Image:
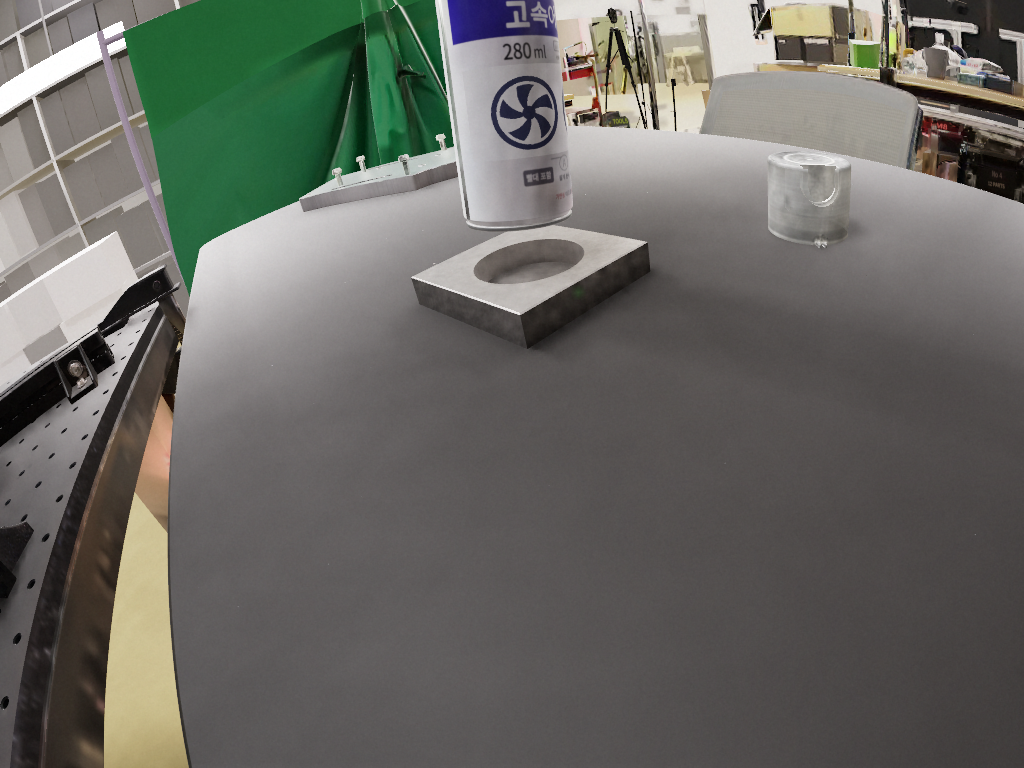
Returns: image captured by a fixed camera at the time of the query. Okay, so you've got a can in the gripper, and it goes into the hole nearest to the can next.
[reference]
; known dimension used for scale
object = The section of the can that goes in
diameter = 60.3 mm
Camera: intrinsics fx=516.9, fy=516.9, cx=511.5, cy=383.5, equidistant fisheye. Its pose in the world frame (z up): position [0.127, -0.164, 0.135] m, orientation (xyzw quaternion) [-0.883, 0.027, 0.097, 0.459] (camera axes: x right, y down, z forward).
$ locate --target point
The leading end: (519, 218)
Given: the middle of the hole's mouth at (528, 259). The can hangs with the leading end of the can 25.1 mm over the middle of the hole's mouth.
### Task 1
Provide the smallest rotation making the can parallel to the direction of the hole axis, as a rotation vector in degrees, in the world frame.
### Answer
[4, -5, 0]
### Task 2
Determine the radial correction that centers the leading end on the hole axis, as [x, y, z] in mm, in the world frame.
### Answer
[0.4, 0.1, 0.0]
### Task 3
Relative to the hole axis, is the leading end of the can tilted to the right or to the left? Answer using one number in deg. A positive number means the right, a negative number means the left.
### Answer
-5
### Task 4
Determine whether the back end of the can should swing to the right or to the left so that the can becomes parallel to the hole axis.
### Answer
Left
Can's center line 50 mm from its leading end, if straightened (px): (500, 131)
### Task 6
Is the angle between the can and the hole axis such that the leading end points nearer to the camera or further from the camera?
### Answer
Nearer
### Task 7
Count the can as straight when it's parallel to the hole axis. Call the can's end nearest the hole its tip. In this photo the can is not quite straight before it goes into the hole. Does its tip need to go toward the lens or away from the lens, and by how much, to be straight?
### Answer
Away from the lens, 4°
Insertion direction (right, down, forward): [0.20, 0.80, 0.56]
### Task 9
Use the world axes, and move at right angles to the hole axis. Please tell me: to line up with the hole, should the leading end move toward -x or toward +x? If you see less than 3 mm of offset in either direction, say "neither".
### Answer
neither
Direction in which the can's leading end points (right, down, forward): [0.11, 0.85, 0.51]
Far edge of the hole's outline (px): (524, 241)
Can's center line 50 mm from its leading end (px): (509, 129)
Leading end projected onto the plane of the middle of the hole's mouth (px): (527, 259)
